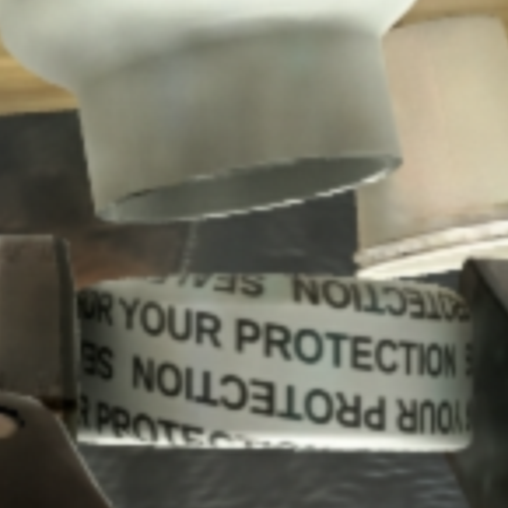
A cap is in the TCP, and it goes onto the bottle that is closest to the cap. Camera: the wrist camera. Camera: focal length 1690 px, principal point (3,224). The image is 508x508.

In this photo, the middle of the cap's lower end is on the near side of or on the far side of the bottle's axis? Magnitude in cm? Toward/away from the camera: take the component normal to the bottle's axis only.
Hard to tell from this view: probably between 1.60 cm to the near side and 0.40 cm to the near side. A closer look or another angle would help.

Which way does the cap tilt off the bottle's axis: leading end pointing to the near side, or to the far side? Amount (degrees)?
0.0°

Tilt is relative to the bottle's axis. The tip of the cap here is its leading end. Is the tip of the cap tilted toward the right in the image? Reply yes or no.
yes

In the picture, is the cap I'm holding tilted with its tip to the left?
No
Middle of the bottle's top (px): (248,191)
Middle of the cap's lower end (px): (264,290)
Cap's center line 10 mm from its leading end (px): (263,392)
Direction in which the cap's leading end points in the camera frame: [0.02, -0.99, 0.12]
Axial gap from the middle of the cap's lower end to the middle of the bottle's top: 1.10 cm
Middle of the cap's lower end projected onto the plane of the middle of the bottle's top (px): (245,183)
